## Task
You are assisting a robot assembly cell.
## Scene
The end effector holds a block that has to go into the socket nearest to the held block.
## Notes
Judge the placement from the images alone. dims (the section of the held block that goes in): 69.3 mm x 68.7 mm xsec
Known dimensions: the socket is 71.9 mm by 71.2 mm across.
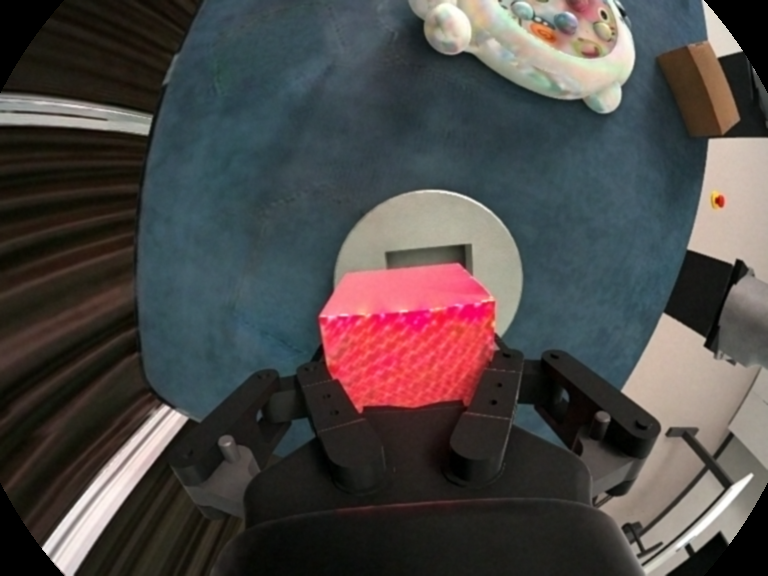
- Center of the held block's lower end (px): (406, 322)
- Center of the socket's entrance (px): (431, 290)
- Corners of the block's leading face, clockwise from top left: (344, 273), (458, 263), (460, 364), (359, 372)
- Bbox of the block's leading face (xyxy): [344, 263, 460, 372]
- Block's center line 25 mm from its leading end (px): (407, 339)
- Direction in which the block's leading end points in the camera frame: [0.04, -0.27, 0.96]

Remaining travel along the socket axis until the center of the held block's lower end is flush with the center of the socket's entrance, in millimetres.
Hard to tell at this size: about 56 to 81 mm. A closer look would settle it.
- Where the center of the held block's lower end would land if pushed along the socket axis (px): (404, 291)
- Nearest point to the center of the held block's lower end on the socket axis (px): (442, 321)

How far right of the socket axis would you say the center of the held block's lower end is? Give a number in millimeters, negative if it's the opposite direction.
-22

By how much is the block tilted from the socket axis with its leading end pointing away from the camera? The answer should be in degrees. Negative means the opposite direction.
2
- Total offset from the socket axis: 22 mm
